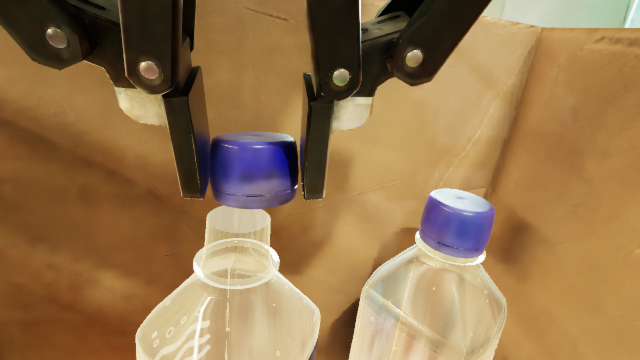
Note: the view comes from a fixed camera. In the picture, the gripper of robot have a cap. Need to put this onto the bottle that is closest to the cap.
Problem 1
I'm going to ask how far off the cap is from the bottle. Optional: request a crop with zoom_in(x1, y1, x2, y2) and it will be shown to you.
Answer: zoom_in(160, 80, 340, 260)
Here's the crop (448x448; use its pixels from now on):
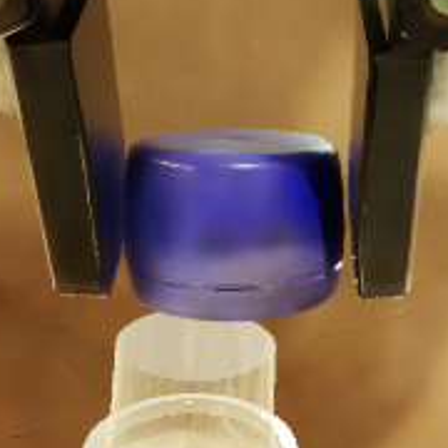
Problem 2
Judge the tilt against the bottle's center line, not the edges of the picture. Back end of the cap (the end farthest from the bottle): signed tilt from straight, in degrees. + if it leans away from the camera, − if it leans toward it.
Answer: 6°
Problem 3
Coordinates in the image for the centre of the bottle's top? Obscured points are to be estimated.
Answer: [196, 341]
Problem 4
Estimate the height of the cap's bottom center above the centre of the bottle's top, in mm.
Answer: 8.1 mm
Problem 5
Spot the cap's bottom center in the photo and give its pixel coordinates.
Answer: [237, 289]
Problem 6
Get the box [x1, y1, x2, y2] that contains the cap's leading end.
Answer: [131, 261, 339, 323]
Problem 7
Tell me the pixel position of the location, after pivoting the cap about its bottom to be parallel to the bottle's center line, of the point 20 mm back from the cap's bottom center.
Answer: [245, 156]
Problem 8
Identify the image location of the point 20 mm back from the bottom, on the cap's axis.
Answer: [235, 152]
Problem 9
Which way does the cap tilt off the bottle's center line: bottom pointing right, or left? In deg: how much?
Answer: Right, 4 deg
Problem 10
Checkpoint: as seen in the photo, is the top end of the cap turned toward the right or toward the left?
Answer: left
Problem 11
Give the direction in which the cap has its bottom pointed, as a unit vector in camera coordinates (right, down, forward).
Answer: [-0.04, 0.97, 0.26]
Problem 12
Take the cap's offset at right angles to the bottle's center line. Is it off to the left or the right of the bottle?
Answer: right
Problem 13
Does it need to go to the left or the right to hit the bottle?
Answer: left
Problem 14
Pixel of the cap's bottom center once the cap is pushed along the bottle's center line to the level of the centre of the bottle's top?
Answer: [234, 339]
